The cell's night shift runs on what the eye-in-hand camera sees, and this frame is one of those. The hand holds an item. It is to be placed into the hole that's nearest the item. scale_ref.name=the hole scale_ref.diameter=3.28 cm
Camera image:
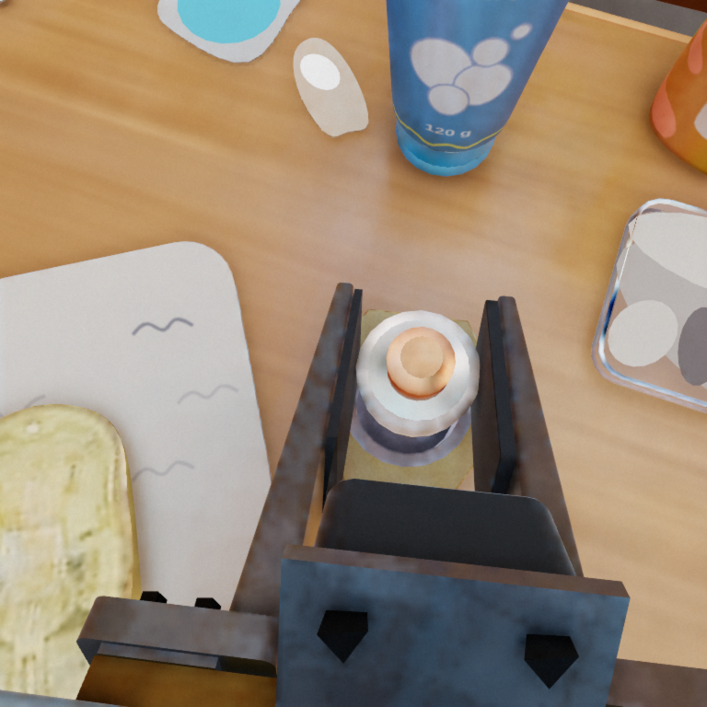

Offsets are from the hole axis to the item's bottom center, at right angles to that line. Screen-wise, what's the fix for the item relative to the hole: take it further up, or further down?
Take it further down on the screen.
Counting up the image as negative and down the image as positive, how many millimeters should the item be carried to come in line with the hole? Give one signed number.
+2.6 mm
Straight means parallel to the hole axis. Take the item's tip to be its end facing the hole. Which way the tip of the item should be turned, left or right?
It should be turned to the left.
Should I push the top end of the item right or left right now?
Right
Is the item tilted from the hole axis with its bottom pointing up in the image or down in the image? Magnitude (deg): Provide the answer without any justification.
1 degree up
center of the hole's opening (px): [408, 400]
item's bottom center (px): [415, 380]
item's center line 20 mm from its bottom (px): [418, 368]
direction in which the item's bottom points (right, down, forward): [0.06, 0.19, 0.98]
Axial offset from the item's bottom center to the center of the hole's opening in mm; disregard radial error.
Unclear from nearly end-on: about 19 to 40 mm. A look from the side would help.
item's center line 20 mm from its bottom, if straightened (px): [420, 367]
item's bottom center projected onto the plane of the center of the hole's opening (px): [410, 392]
